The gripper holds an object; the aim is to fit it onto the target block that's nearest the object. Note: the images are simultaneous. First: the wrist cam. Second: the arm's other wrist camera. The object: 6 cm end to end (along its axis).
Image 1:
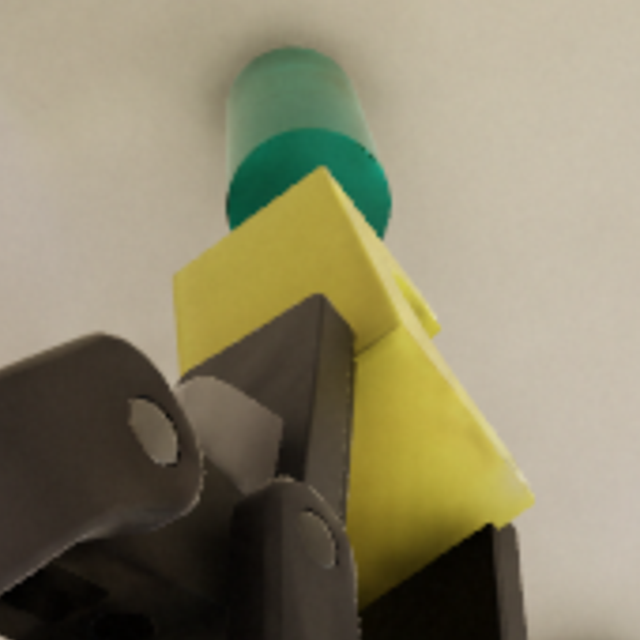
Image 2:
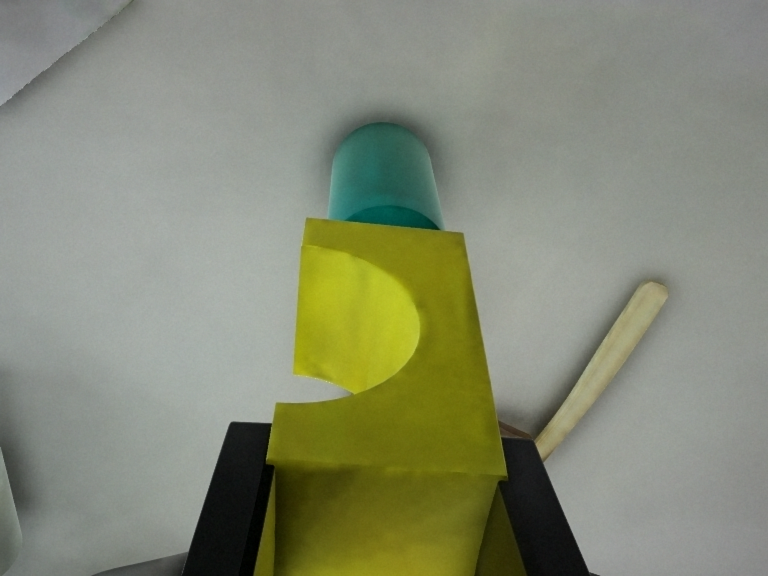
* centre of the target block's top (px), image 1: x=309, y=208
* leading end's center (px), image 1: x=301, y=290
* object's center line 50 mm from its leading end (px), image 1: x=353, y=447
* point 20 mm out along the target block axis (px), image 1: x=316, y=253
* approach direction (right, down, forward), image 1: [0.01, -0.39, 0.92]
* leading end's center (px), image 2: x=377, y=290
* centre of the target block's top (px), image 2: x=387, y=265
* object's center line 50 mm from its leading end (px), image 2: x=376, y=487
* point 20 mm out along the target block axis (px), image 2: x=391, y=312
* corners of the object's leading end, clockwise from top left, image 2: x=305, y=216, x=464, y=231, x=440, y=355, x=297, y=343
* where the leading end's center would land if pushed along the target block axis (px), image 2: x=374, y=242
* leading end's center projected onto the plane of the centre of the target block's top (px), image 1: x=295, y=240

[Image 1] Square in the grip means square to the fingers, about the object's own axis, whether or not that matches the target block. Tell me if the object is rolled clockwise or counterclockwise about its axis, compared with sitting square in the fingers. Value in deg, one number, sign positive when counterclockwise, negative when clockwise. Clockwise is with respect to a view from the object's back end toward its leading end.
-1

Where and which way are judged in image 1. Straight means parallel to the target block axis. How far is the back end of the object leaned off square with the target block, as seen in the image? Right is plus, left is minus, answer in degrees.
5°

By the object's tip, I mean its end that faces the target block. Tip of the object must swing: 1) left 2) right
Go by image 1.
2

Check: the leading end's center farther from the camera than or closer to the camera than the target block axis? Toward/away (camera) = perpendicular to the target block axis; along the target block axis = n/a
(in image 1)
farther

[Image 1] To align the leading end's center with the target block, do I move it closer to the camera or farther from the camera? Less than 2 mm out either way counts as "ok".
closer

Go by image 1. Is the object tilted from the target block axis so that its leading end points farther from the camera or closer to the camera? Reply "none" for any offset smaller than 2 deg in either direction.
none

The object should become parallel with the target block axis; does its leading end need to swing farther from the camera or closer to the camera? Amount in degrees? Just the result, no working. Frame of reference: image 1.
closer, 1 deg

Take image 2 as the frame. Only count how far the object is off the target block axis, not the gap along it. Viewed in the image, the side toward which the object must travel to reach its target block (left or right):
Right

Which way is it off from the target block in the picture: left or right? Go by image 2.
Left
